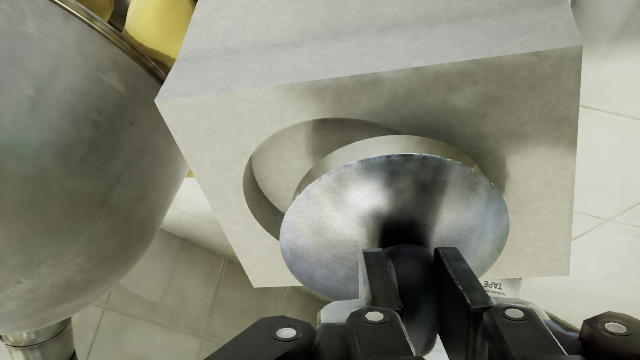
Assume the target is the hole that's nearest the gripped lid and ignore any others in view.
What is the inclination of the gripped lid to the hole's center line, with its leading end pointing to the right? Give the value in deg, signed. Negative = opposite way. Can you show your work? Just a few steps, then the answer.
Leading end at [389, 213]
30 mm back along its center line: [399, 283]
If it were straight, that would be at [384, 286]
The difference has a component of 15.1 px to the right
At about 3.31 px/mm, that's 15.1 / 3.31 = 4.6 mm
Its tail end leans asin(4.6 / 30) = 9° that way, so its leading end points to the left
Answer: -9
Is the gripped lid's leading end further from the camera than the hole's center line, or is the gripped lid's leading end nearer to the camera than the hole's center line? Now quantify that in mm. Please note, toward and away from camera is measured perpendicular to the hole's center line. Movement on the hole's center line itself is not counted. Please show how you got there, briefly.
Leading end at [389, 213], hole at [345, 199]
Gap along the axis ≈ 16.4 mm
Pushed straight in, it lands at [391, 179]
Its miss has a component of 25.2 px nearer to the camera
Scale that way ≈ 1.89 px/mm
Offset = 25.2 / 1.89 = 13.3 mm
Answer: 13.3 mm nearer
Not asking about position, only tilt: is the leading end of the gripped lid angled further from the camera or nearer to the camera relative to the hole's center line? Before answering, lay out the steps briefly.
Leading end at [389, 213]
30 mm back along its center line: [399, 283]
If it were straight, that would be at [384, 286]
The difference has a component of 2.9 px nearer to the camera
At about 1.94 px/mm, that's 2.9 / 1.94 = 1.5 mm
Its tail end leans asin(1.5 / 30) = 3° that way, so its leading end points further from the camera
Answer: further
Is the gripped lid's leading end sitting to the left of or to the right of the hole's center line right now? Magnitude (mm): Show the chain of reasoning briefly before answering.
Leading end at [389, 213], hole at [345, 199]
Gap along the axis ≈ 16.4 mm
Pushed straight in, it lands at [391, 179]
Its miss has a component of 43.7 px to the right
Scale that way ≈ 2.72 px/mm
Offset = 43.7 / 2.72 = 16.1 mm
Answer: 16.1 mm right
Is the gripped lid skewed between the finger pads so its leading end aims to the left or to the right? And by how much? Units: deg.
0°
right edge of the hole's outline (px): [451, 211]
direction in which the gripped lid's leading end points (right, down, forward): [-0.02, -0.67, 0.74]
